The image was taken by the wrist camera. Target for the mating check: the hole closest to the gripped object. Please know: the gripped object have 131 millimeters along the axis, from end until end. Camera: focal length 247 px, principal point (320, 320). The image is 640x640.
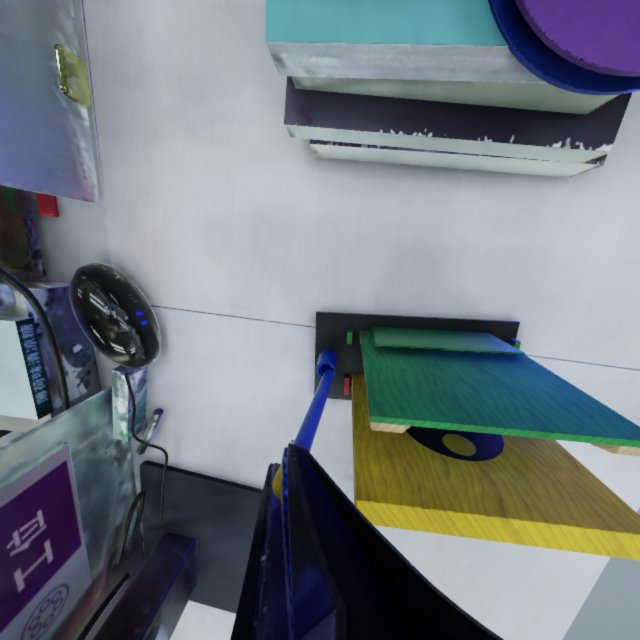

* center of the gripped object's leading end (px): (329, 373)
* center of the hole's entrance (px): (325, 370)
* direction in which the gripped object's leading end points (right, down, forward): [0.18, -0.16, 0.97]
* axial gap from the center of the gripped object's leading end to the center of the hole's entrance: 3.6 mm
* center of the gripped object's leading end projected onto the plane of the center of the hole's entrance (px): (329, 371)
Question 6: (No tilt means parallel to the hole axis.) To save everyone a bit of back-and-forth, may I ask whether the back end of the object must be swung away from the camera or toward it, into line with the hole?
Away
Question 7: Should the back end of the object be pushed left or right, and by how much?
Right, 4.7°
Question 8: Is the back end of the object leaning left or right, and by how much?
Left, 4.7°
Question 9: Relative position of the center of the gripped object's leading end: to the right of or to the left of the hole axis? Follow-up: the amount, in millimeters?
right, 3.8 mm
